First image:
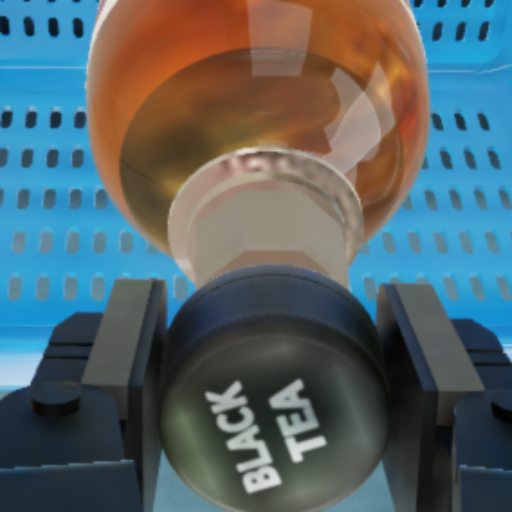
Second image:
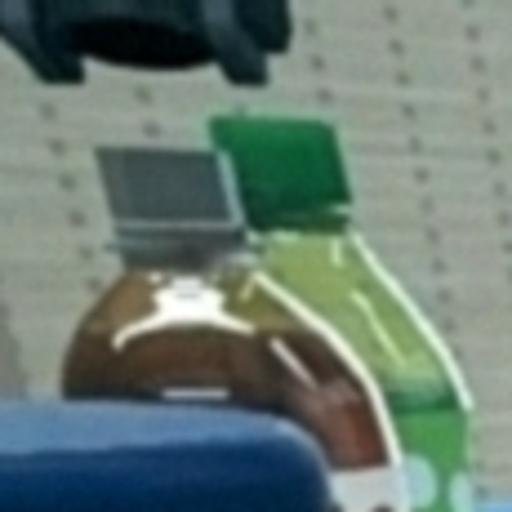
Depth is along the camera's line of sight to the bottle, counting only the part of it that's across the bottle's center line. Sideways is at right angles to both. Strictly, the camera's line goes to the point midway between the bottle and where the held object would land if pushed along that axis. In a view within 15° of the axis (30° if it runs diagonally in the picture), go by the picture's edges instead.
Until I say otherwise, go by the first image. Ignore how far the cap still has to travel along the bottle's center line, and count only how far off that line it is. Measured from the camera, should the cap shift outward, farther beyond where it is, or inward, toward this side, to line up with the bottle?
Outward

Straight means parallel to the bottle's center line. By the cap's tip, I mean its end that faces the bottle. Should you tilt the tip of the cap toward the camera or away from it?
toward

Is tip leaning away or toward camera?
away

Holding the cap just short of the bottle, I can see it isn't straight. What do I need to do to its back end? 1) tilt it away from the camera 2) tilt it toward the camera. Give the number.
1
